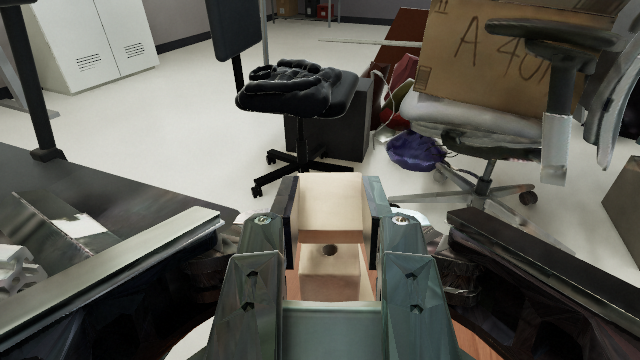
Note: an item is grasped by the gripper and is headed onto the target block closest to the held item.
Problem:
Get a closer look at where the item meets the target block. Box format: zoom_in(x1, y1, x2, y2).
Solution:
zoom_in(250, 160, 410, 320)
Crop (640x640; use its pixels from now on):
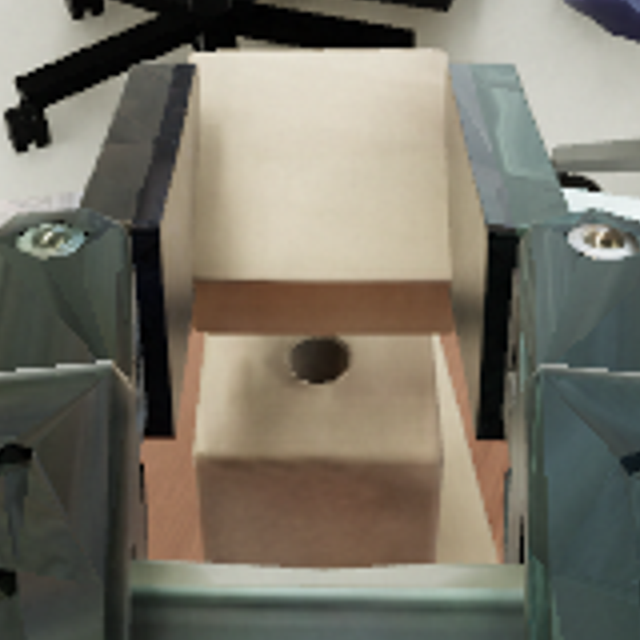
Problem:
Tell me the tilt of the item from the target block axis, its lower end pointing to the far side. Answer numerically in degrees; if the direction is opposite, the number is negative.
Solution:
21
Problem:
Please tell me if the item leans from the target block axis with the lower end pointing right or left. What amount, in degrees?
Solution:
0 deg
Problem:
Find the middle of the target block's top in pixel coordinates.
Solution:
(319, 357)
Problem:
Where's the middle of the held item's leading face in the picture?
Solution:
(319, 220)
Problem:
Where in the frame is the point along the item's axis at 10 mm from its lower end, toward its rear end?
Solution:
(319, 177)
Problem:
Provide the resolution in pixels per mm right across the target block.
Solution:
8.0
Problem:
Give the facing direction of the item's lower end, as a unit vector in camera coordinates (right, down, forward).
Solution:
[0.02, 0.56, 0.83]
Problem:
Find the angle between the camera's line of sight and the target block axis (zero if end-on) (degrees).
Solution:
43
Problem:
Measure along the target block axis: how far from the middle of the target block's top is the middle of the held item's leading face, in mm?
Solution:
21.3 mm
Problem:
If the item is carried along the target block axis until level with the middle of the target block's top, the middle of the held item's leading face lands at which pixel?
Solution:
(317, 347)
